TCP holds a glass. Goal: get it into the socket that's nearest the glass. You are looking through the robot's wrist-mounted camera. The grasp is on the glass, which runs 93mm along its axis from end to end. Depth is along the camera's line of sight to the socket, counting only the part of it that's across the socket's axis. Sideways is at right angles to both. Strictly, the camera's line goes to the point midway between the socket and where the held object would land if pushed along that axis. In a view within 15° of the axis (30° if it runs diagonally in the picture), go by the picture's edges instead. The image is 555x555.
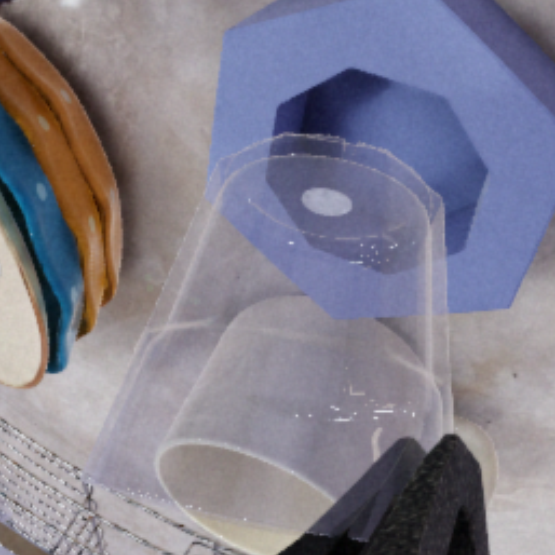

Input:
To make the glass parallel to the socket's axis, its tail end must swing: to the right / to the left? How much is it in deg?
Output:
19° left
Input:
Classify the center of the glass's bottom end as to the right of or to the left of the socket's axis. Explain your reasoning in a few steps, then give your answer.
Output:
Leading end at (328, 194), socket at (372, 180)
Gap along the axis ≈ 13.8 mm
Pushed straight in, it lands at (343, 171)
Its miss has a component of 28.7 px to the left
Scale that way ≈ 3.34 px/mm
Offset = 28.7 / 3.34 = 8.6 mm
=> Left
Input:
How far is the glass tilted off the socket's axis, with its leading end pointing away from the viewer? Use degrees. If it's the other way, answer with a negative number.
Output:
-20
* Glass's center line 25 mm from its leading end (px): (313, 273)
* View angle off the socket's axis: 34°
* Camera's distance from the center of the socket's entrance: 19.4 cm
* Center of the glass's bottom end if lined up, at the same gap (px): (358, 203)
